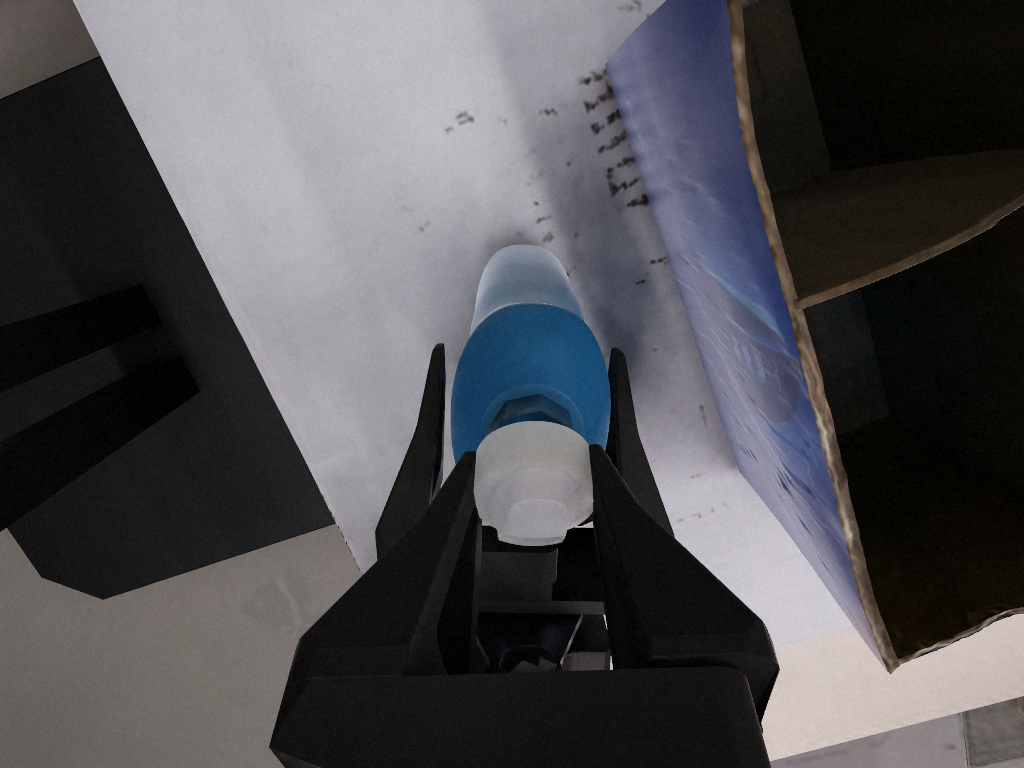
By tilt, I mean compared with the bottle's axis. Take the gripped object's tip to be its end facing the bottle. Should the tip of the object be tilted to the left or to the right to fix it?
The tip should be tilted to the left.
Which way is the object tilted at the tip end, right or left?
Right
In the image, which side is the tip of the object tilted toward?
Right
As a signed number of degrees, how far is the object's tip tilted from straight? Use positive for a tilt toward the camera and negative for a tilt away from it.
+27°
